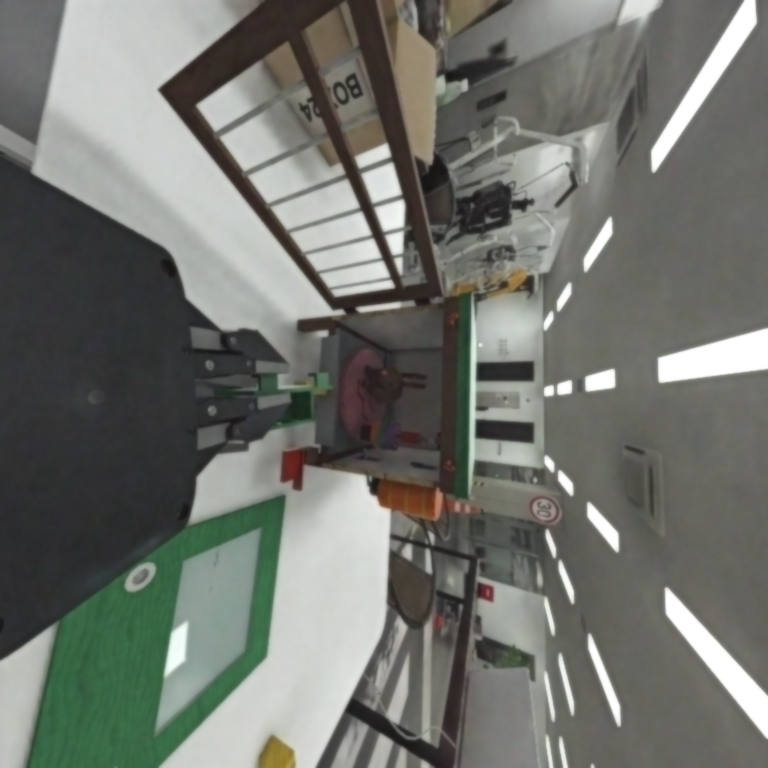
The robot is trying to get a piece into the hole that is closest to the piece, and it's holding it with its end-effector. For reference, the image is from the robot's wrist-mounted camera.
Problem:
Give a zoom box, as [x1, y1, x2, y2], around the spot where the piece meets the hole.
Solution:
[80, 250, 400, 570]
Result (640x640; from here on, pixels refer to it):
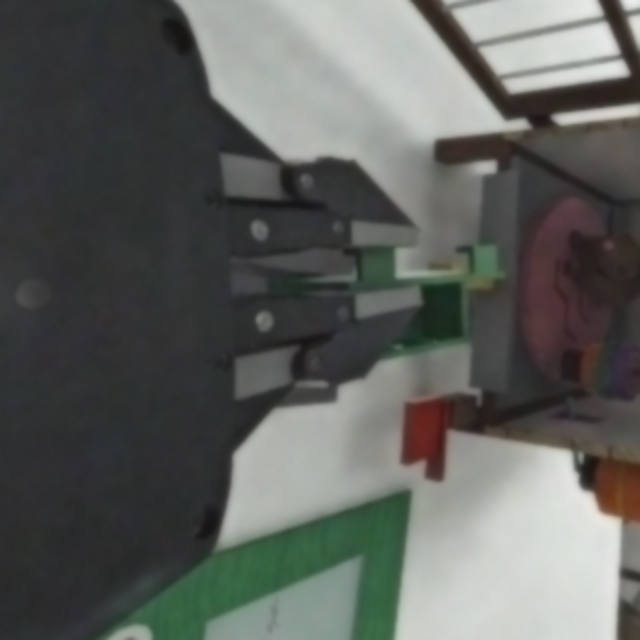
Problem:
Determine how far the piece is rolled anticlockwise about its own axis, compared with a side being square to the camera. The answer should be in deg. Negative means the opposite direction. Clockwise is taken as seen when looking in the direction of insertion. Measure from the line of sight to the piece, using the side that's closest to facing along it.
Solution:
11
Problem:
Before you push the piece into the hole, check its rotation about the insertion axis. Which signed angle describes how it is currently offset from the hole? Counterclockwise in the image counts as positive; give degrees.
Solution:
+11°
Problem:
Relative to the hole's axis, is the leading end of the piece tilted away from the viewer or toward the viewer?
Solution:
Away
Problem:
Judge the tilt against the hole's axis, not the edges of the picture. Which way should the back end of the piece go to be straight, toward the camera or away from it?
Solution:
Away from the camera, by 10°.
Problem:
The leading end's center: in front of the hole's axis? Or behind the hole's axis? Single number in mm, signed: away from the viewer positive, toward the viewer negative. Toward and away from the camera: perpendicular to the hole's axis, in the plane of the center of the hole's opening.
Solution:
30
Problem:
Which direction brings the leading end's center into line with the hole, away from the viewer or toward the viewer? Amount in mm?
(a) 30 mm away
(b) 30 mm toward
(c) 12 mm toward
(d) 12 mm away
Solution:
b
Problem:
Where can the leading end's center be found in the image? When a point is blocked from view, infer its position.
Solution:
(356, 313)
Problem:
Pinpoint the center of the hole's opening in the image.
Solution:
(233, 309)
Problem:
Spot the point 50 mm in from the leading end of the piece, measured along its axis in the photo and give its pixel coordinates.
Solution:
(435, 318)
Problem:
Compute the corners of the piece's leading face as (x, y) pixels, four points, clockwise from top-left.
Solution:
(266, 280), (422, 271), (425, 338), (271, 367)
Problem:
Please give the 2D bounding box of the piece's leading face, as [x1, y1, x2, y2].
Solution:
[266, 271, 425, 367]
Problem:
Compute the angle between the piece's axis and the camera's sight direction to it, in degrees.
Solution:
30°
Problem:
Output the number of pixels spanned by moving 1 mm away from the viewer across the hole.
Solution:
2.9
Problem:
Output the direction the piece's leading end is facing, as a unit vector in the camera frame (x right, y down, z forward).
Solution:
[-0.83, 0.01, 0.55]
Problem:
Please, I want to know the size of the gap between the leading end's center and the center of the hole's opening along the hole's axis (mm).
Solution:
28 mm
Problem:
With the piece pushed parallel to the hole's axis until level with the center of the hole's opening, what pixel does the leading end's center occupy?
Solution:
(309, 310)
